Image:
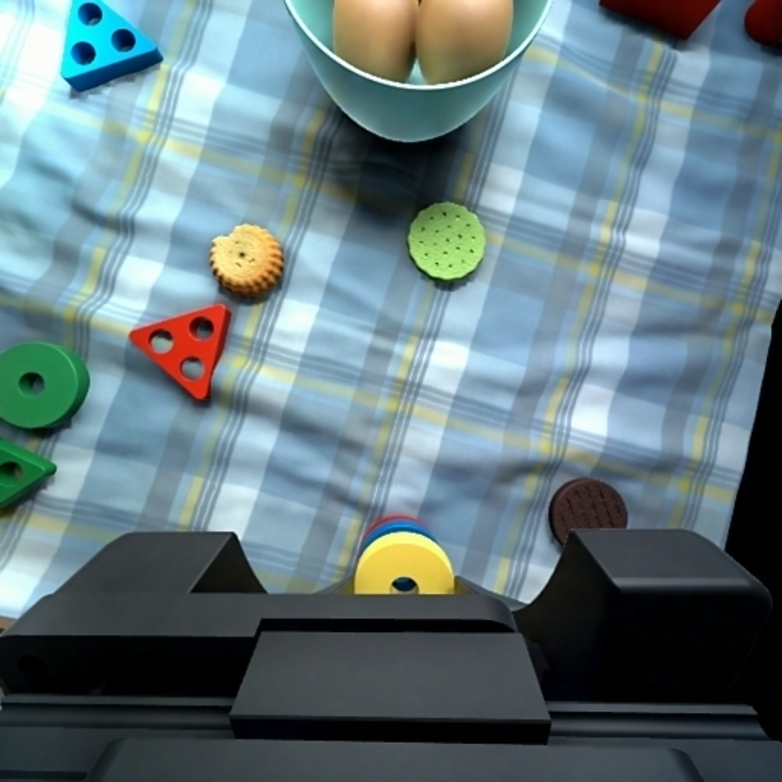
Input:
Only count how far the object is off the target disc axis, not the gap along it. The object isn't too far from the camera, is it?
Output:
No, it isn't.
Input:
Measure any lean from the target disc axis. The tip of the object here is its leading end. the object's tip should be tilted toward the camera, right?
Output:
no
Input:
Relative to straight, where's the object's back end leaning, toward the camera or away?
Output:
It's leaning away from the camera.
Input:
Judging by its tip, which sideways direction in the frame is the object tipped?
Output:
Right
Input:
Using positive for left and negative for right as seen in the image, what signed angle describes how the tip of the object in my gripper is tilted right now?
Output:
-5.5°
